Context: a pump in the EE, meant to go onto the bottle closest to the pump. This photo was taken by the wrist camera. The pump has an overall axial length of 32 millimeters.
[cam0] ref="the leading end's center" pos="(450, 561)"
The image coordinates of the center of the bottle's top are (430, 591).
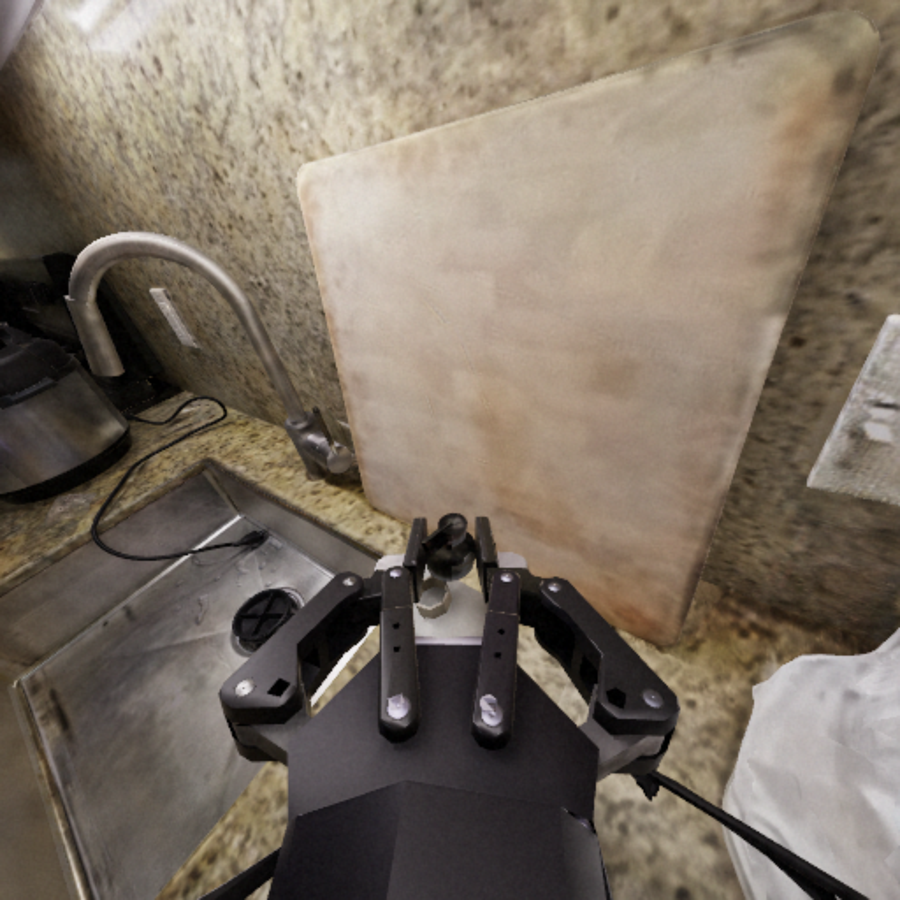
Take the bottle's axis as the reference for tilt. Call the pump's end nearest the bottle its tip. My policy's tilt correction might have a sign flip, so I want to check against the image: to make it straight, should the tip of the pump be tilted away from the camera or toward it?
The tip should be tilted toward the camera.

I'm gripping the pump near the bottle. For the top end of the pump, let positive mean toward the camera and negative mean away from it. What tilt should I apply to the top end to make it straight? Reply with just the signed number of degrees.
-3.6

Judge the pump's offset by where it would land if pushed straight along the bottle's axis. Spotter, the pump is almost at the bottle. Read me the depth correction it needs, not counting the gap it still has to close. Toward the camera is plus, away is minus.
+9 mm

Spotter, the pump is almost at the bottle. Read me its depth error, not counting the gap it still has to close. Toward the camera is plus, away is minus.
-9 mm
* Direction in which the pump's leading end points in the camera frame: [-0.03, 0.79, 0.61]
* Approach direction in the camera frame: [0.17, 0.79, 0.60]
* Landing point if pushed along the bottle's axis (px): (452, 568)
